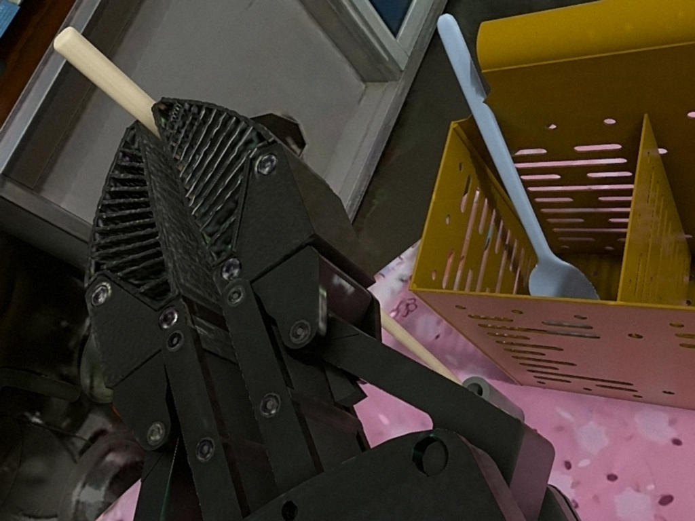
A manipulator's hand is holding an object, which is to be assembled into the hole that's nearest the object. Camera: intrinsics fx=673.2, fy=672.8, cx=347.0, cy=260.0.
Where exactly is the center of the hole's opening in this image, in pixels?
(473, 392)

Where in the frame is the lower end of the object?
(458, 385)

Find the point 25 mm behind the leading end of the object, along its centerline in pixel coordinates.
(434, 364)

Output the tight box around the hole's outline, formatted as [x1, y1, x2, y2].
[464, 382, 482, 401]

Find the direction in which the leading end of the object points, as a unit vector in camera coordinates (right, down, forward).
[0.55, 0.51, 0.67]

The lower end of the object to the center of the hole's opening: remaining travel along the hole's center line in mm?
0 mm

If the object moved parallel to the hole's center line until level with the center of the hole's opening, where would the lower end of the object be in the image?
(459, 386)

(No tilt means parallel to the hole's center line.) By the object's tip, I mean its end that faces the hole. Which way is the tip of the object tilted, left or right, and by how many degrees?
Right, 2 degrees

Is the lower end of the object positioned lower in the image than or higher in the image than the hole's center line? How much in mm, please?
4 mm higher

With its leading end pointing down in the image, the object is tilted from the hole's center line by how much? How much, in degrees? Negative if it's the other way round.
7

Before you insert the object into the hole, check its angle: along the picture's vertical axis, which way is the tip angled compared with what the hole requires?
Down
